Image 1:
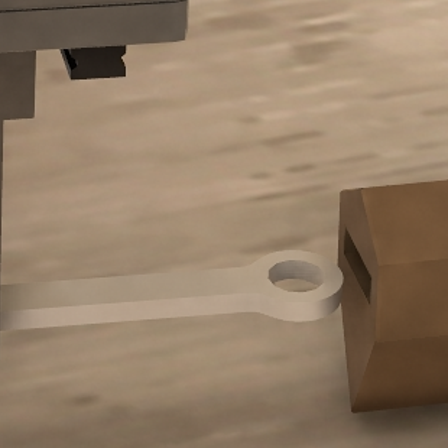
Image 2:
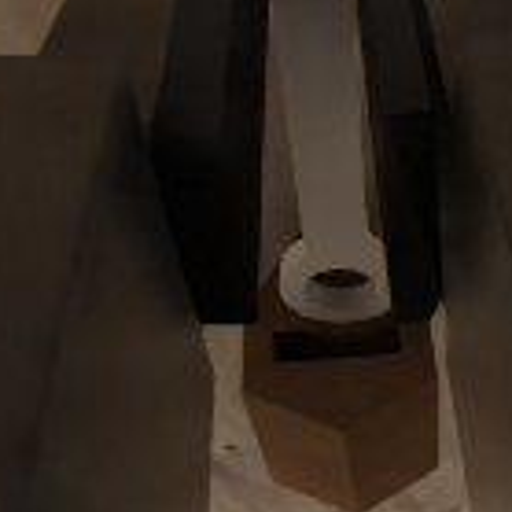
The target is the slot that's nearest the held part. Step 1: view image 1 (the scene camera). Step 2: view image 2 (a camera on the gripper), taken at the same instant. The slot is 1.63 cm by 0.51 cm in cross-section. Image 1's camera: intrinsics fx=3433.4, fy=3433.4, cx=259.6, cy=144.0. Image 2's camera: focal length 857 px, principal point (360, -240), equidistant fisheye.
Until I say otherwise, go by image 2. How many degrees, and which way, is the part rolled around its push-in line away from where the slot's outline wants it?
4° clockwise.
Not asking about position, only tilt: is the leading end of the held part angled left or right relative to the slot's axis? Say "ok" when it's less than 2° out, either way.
ok
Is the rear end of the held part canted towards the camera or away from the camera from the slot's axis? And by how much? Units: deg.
towards, 1°
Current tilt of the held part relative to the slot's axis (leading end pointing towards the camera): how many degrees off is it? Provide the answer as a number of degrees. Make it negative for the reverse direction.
-1
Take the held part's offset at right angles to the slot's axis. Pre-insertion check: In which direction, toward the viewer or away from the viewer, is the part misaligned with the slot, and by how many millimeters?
Away from the viewer, 4 mm
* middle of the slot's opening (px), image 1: (357, 265)
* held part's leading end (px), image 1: (341, 281)
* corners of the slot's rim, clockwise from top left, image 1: (345, 226), (371, 277), (370, 305), (343, 253)
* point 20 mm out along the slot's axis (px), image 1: (233, 277)
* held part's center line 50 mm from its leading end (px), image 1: (28, 306)
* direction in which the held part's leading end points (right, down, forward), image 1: [0.98, -0.07, 0.21]
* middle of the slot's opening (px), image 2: (336, 343)
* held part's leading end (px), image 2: (344, 311)
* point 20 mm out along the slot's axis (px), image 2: (321, 249)
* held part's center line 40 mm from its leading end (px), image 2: (319, 85)
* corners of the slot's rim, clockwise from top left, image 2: (272, 331), (398, 321), (402, 352), (272, 362)
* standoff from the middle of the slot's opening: 2 mm
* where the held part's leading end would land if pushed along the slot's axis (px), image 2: (345, 320)
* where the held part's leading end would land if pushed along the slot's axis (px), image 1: (354, 280)
